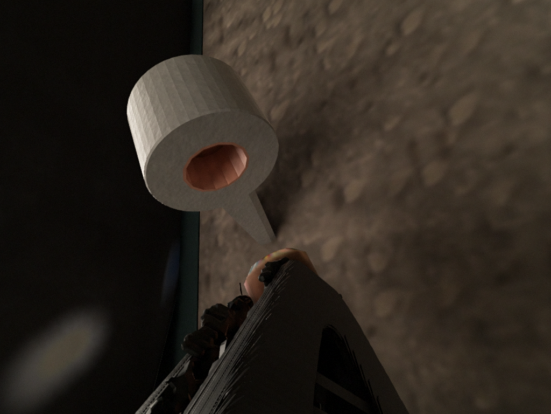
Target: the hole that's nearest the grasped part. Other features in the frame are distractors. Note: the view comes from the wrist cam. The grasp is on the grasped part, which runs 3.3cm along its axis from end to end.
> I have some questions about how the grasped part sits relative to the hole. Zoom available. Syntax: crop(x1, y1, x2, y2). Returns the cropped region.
crop(130, 130, 370, 370)
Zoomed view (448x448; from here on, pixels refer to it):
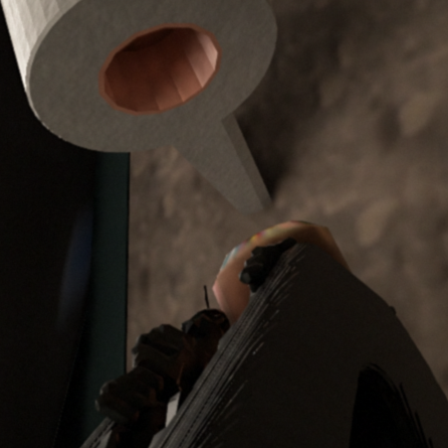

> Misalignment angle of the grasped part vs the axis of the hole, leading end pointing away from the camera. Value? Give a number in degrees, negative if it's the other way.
-6

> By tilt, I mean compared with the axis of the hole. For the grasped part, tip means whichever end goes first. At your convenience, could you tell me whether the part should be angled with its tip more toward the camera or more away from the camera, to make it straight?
Away
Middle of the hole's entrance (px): x=162, y=71
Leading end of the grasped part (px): x=264, y=243
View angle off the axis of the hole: 49°
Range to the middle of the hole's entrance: 9.3 cm
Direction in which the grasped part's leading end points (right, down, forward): [-0.43, -0.80, 0.42]
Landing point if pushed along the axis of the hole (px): x=179, y=64
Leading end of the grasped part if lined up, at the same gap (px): x=243, y=253
